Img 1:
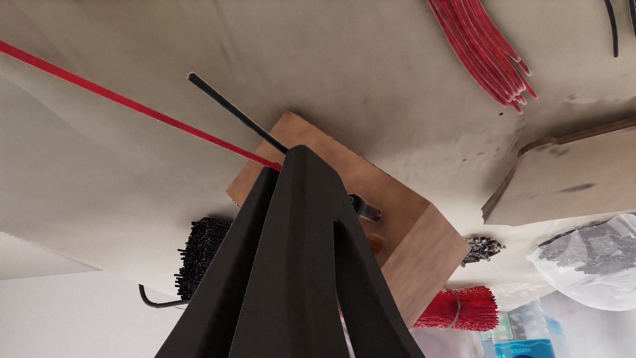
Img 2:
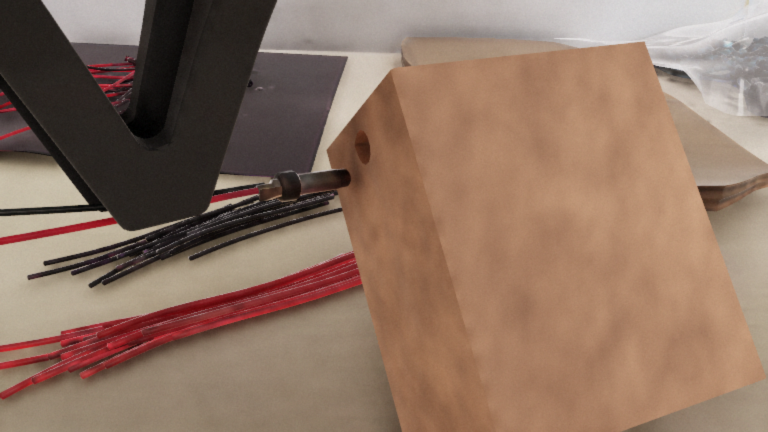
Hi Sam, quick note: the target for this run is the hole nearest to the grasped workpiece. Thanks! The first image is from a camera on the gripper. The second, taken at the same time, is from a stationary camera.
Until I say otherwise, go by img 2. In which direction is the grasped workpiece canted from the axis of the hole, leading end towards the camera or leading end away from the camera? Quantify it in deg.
away, 5.5°

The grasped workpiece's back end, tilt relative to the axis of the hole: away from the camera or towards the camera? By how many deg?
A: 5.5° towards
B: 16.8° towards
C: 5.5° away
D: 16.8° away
A

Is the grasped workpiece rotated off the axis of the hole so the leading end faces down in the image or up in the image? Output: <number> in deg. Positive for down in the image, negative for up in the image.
0.9

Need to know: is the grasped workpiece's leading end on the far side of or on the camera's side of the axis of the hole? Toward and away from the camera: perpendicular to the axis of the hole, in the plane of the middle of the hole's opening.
far side

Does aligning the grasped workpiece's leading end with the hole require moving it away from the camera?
no
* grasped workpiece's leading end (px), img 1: (376, 215)
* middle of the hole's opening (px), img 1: (372, 244)
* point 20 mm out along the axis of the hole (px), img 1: (339, 224)
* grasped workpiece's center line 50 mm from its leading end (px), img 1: (256, 157)
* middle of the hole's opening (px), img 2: (362, 146)
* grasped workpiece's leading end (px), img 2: (348, 177)
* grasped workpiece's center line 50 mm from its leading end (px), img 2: (78, 217)
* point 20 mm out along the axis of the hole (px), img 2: (259, 162)
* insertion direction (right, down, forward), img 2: [0.90, -0.17, 0.40]
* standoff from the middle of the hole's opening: 1.5 mm
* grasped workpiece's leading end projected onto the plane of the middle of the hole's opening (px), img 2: (355, 176)
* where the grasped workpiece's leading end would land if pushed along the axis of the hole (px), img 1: (378, 217)

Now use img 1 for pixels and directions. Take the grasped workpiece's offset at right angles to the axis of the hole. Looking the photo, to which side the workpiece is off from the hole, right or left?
Right
